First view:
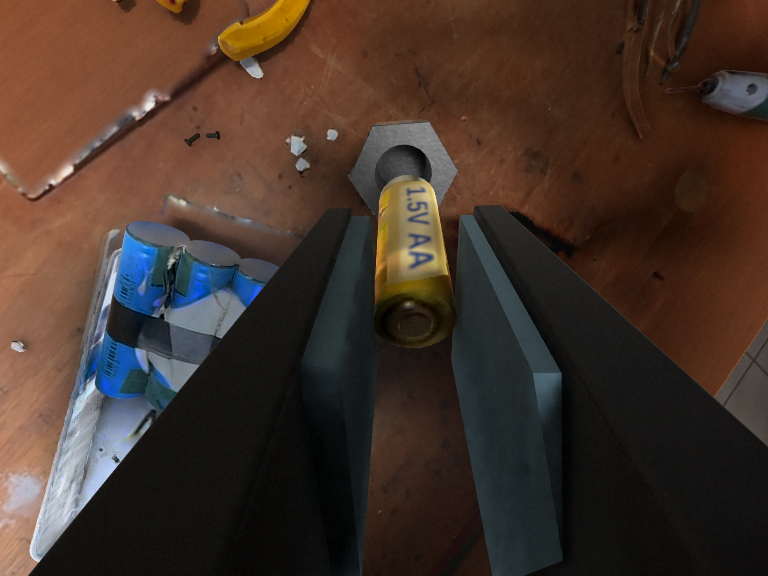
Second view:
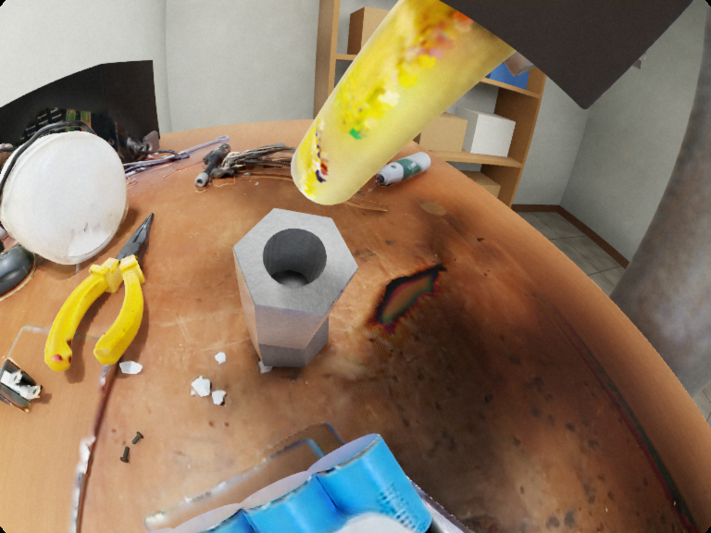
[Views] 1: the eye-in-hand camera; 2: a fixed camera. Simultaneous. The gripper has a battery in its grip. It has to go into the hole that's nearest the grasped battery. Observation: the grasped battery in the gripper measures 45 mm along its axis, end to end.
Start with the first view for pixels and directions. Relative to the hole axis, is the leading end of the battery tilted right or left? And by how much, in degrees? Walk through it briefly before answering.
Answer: Leading end at (407, 200)
30 mm back along its center line: (412, 271)
If it were straight, that would be at (412, 233)
The difference has a component of 1.1 px right
At about 5.25 px/mm, that's 1.1 / 5.25 = 0.2 mm
Its tail end leans asin(0.2 / 30) = 0° that way
So: 0°

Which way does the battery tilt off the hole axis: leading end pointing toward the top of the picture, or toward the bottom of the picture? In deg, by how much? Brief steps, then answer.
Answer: Leading end at (407, 200)
30 mm back along its center line: (412, 271)
If it were straight, that would be at (412, 233)
The difference has a component of 40.3 px toward the bottom of the picture
At about 4.99 px/mm, that's 40.3 / 4.99 = 8.1 mm
Its tail end leans asin(8.1 / 30) = 16° that way, so its leading end points toward the top of the picture
So: Up, 16°

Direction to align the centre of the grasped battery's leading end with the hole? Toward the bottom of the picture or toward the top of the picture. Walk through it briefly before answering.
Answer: Leading end at (407, 200), hole at (403, 174)
Gap along the axis ≈ 33.3 mm
Pushed straight in, it lands at (404, 179)
Its miss has a component of 5.0 px toward the bottom of the picture
Scale that way ≈ 3.11 px/mm
Offset = 5.0 / 3.11 = 1.6 mm
So: Up
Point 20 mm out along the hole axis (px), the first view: (404, 185)
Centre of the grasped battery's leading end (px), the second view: (325, 174)
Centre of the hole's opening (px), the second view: (296, 256)
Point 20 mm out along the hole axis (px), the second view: (306, 213)
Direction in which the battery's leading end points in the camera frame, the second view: [-0.48, 0.27, 0.83]
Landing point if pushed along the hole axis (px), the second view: (301, 259)

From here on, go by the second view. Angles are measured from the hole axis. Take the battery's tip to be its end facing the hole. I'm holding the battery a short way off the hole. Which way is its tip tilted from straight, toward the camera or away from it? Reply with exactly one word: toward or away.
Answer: away

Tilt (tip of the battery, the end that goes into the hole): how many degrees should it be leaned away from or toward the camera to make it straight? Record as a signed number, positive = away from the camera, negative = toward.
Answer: -7°
